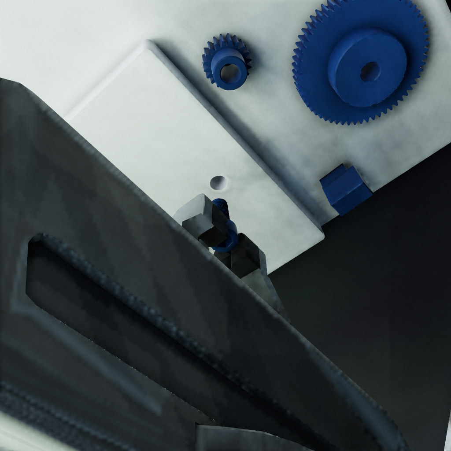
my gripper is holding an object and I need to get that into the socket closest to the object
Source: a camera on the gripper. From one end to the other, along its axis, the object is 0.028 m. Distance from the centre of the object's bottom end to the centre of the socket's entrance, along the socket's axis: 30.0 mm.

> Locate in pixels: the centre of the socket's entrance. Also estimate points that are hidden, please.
[218, 183]
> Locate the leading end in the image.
[218, 204]
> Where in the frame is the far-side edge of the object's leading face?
[220, 212]
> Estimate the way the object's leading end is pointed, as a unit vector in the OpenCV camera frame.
[-0.08, -0.57, 0.82]
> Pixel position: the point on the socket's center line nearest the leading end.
[224, 218]
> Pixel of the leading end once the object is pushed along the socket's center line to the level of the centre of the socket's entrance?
[212, 170]
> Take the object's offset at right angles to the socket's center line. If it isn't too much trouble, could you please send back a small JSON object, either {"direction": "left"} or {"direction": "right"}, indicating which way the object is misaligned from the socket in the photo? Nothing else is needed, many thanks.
{"direction": "left"}
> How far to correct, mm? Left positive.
-1.8 mm
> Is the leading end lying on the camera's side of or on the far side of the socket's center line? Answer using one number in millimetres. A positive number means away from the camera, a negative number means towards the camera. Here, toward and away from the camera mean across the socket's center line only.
-8.5
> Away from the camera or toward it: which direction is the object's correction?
Away from the camera.
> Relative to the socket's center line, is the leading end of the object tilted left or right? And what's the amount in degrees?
Unclear from this view: probably between 17.0 degrees left and 11.0 degrees right. I'd look again from closer, or from another side.
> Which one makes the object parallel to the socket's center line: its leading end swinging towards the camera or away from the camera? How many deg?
Hard to tell from this view: probably between 26.0 degrees towards and 1.0 degrees away. A closer look or another angle would help.
